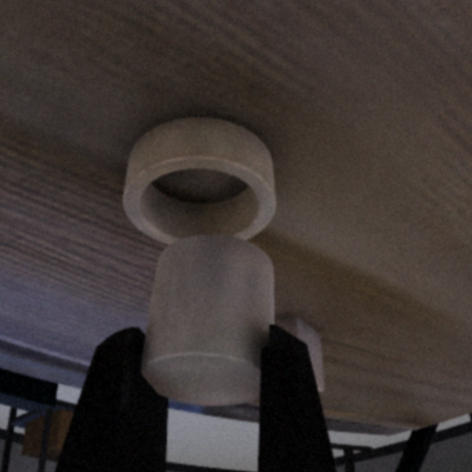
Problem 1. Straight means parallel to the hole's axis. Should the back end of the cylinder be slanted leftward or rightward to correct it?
It should be slanted rightward.

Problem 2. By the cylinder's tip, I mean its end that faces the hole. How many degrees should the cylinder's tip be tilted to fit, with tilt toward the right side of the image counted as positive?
-3°

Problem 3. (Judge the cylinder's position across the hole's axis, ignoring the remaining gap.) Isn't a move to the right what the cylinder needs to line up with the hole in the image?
No

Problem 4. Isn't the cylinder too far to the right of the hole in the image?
Yes

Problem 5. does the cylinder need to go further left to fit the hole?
yes

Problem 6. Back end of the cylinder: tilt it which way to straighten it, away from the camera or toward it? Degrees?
Away from the camera, 6°

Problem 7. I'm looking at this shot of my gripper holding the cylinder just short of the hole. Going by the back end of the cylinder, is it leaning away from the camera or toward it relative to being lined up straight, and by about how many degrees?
Toward the camera, 6°
